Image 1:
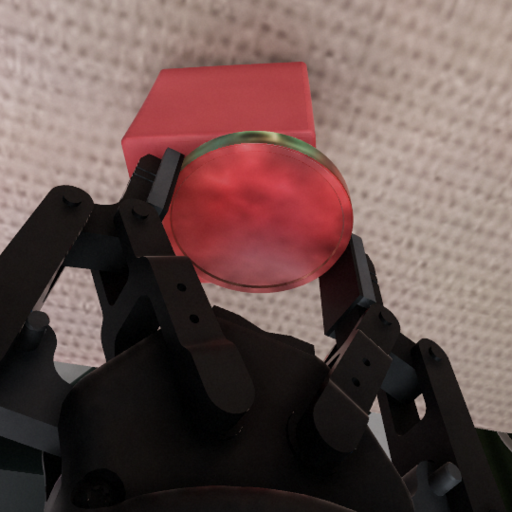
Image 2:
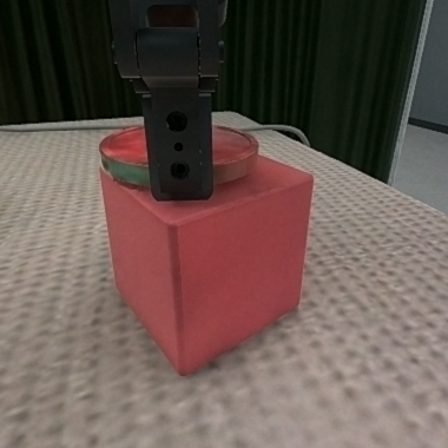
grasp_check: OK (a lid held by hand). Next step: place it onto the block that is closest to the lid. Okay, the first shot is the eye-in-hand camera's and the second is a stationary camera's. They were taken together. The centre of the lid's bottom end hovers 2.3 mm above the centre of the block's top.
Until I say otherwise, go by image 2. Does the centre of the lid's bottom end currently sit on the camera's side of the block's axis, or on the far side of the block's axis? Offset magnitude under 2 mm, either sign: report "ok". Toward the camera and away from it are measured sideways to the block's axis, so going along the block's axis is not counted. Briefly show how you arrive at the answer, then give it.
Image 2: leading end at (181, 158), block at (202, 168)
Image 1: leading end at (257, 211), block at (227, 216)
Let g be the gap along the axis, d the offset away from image 2's camera, and s the offset to the right in image 2
s ≈ -9.5 mm
In image 2 it looks 5.0 mm out along the axis: 0.94 g + 0.34 d + 0.01 s = 5.0
In image 1 it looks 11.3 mm across the axis (right is positive): 0.94 d - 0.34 s = 11.3
Solving: g = 2.3 mm, d = 8.6 mm
Answer: far side
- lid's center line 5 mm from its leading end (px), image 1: (257, 219)
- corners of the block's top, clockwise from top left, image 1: (118, 139), (316, 129), (319, 281), (153, 287)
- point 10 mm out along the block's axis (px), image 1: (225, 232)
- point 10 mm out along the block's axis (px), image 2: (202, 146)
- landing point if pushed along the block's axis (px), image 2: (181, 162)
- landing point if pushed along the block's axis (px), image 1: (258, 207)
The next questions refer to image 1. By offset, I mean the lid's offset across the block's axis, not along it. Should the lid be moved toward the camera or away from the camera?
away from the camera
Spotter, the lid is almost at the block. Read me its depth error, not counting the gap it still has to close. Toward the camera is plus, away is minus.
+5.5 mm
